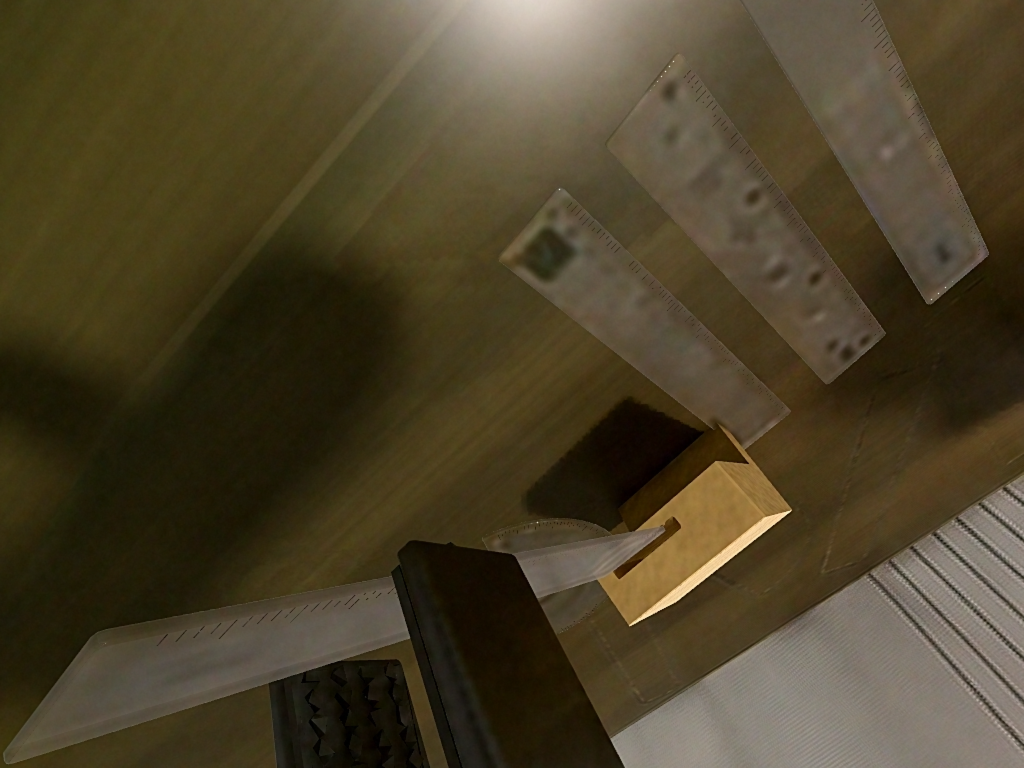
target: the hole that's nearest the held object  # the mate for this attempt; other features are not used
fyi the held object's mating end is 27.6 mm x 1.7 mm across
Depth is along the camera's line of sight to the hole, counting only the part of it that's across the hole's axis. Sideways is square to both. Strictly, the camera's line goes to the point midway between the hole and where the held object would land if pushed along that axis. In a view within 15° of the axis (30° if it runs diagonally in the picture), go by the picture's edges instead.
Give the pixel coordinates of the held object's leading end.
(634, 551)
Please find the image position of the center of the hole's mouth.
(645, 548)
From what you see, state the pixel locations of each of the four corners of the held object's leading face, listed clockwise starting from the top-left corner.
(604, 571), (662, 526), (666, 530), (606, 576)
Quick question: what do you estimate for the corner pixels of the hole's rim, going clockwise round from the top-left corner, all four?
(610, 568), (672, 515), (682, 526), (619, 580)
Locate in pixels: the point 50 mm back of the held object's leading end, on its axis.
(557, 571)
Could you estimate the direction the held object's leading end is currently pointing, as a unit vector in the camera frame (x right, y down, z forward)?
[0.57, 0.13, 0.81]
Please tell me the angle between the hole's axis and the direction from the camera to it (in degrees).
22.1°
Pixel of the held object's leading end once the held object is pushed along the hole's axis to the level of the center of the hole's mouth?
(650, 547)
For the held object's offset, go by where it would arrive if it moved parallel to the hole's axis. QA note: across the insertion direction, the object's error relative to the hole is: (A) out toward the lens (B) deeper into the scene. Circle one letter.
A
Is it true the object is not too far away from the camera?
Yes
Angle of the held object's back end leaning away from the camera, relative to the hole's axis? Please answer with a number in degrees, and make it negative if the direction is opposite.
0.9
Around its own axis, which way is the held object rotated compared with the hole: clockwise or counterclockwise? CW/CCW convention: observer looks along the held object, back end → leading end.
Clockwise
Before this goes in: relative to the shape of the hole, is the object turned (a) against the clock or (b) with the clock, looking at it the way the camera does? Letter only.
b
